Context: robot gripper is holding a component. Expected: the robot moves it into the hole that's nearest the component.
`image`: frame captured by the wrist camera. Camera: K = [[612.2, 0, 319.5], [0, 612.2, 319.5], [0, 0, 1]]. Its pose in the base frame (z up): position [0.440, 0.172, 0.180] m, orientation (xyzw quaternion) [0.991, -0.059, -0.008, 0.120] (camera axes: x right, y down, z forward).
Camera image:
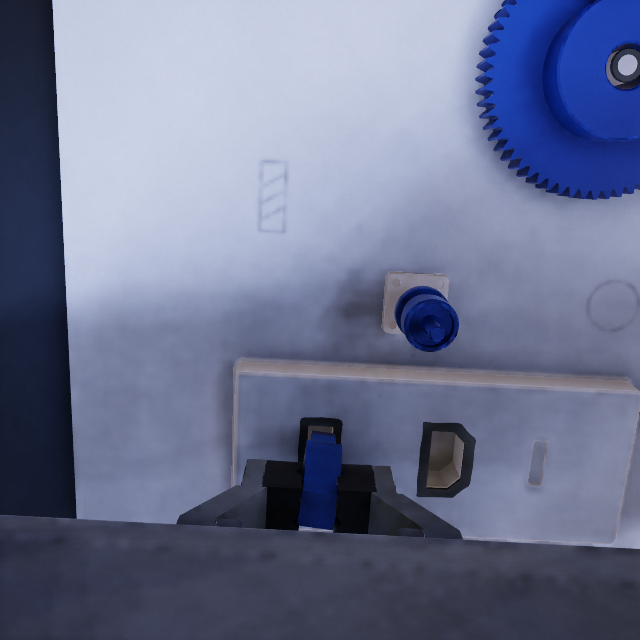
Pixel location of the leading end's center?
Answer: (318,461)
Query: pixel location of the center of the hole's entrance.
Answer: (319,456)
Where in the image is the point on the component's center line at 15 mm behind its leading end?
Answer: (318,488)
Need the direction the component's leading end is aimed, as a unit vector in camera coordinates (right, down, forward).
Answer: [0.00, -0.25, 0.97]
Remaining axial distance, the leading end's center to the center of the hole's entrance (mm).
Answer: 4 mm
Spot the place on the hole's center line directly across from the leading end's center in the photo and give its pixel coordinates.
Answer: (319,463)
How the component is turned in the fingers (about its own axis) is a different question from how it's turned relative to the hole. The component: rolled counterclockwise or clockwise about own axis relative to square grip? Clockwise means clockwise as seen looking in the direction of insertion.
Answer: clockwise
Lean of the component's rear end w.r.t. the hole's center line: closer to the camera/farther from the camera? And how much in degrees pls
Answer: 0.6° farther
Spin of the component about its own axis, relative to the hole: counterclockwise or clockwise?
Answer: clockwise
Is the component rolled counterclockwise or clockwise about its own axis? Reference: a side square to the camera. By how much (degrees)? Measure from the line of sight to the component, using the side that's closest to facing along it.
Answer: 8.7° clockwise
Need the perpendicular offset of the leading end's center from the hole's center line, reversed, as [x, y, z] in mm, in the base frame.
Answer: [0.1, -0.7, 0.0]
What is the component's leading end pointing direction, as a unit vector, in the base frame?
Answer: [0.00, 0.01, -1.00]
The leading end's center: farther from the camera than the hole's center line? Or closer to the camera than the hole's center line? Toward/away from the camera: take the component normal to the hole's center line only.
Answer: closer
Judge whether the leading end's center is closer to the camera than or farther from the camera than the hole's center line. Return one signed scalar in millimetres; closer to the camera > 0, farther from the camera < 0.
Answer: 1
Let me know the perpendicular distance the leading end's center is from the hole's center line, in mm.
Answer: 1
